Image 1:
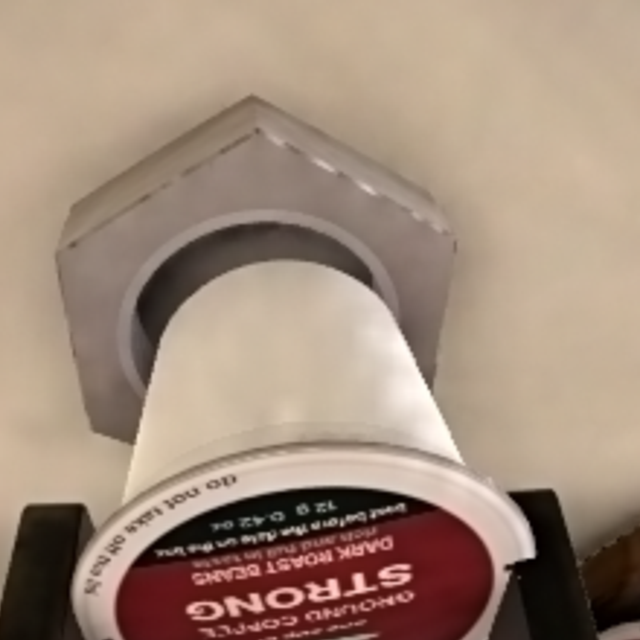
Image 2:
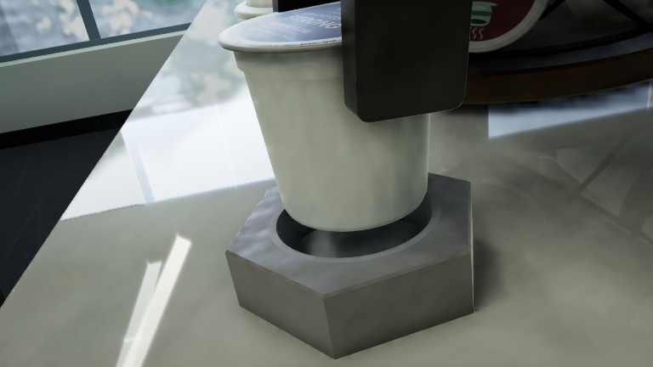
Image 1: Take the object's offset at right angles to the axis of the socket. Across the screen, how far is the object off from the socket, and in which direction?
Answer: 2 mm to the right

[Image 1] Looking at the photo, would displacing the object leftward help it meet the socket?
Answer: Yes

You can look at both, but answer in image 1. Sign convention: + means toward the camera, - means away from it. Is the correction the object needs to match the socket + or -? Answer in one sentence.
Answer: The correction is +.

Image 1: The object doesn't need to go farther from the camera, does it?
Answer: No, it doesn't.

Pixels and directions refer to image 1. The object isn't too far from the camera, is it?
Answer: Yes, it is.
